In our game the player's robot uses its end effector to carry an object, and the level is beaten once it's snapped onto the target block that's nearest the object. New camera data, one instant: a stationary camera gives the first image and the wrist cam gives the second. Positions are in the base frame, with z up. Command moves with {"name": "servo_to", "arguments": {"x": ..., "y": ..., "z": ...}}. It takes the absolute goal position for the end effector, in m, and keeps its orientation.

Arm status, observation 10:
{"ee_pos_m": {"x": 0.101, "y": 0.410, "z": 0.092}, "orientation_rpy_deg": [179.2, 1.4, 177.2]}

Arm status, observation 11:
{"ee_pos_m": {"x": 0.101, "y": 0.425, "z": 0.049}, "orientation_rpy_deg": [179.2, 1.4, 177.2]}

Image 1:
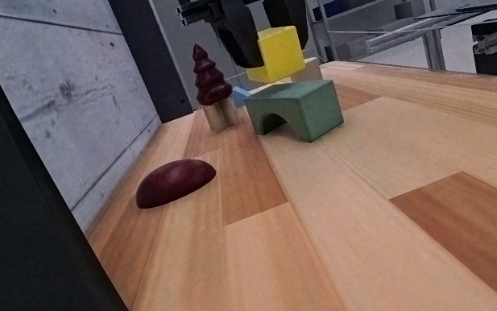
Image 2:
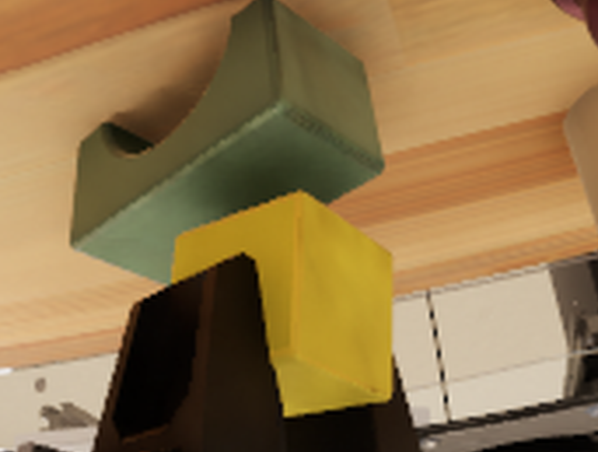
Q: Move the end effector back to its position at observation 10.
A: {"name": "servo_to", "arguments": {"x": 0.101, "y": 0.410, "z": 0.092}}
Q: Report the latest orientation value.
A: [179.2, 1.4, 177.2]
